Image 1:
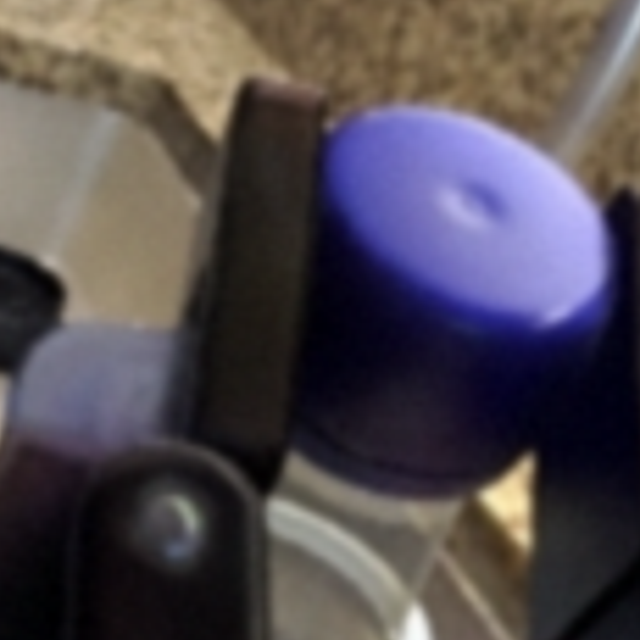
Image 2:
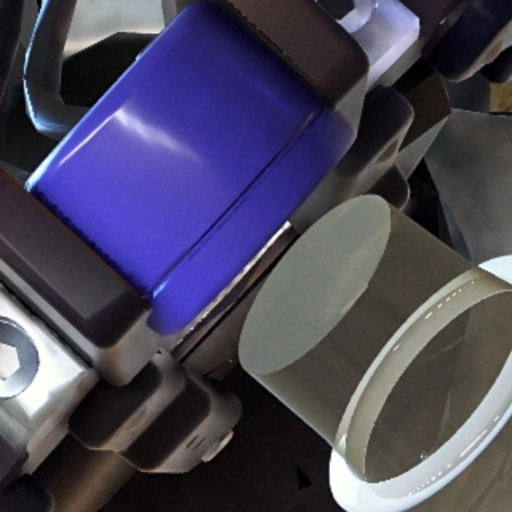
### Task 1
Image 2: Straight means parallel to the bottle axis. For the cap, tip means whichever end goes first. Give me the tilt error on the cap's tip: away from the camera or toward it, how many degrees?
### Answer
Toward the camera, 19°
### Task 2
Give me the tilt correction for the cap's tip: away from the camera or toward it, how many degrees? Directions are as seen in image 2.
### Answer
Away from the camera, 19°
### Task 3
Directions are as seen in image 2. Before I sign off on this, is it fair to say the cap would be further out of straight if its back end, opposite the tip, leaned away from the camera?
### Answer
Yes
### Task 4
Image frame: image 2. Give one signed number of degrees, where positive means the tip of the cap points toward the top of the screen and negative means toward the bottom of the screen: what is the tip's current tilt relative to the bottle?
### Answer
-4
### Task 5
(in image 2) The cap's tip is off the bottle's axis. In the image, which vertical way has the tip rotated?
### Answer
Down
